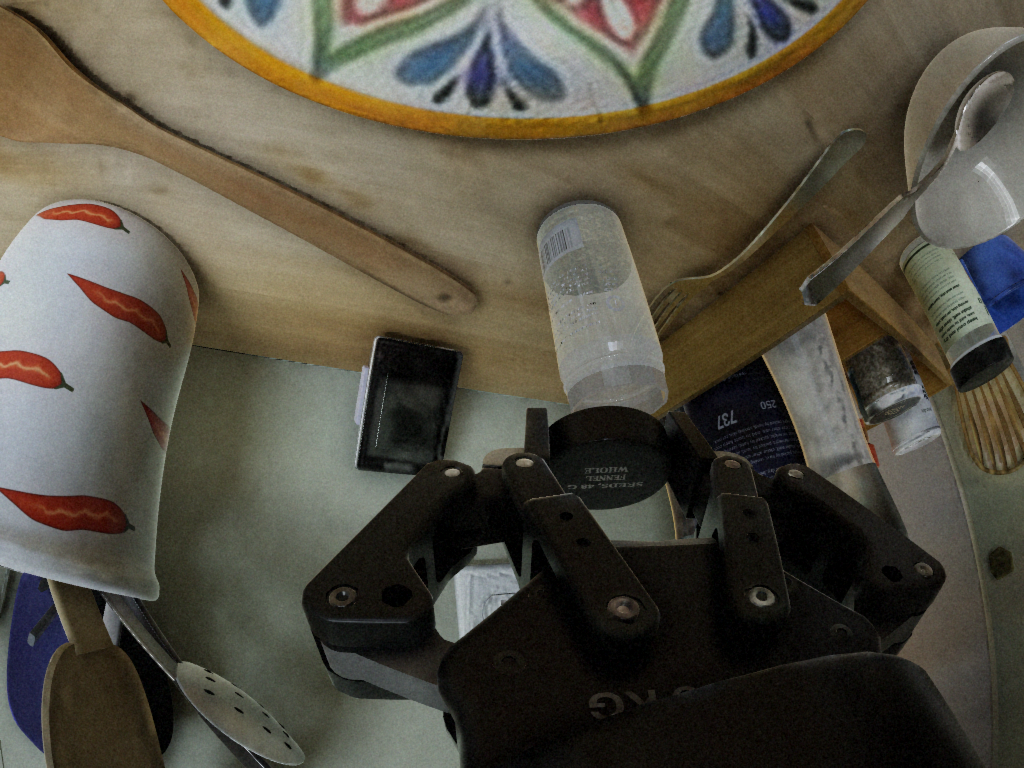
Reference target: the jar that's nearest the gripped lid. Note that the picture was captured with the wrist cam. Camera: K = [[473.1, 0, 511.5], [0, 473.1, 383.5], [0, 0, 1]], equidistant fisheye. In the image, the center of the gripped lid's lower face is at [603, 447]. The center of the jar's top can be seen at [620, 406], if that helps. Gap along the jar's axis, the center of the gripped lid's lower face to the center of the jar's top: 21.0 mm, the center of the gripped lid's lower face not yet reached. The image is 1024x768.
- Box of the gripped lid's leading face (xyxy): [538, 405, 667, 481]
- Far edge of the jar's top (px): [622, 424]
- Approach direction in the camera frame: [-0.10, -0.88, 0.46]
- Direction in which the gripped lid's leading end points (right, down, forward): [0.05, -0.73, 0.68]
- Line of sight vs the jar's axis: 67 degrees
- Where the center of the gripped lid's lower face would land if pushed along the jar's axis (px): [593, 396]

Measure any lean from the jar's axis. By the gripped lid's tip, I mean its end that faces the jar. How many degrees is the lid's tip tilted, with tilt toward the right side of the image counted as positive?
4°

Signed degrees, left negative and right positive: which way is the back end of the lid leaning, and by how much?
-4°

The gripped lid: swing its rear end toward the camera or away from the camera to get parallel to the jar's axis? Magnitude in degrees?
Away, 17 degrees

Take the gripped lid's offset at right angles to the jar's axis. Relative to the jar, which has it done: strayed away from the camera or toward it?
toward

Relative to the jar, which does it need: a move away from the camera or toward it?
away

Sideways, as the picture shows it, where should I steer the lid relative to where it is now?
Further right

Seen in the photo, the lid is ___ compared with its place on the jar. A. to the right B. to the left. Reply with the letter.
B
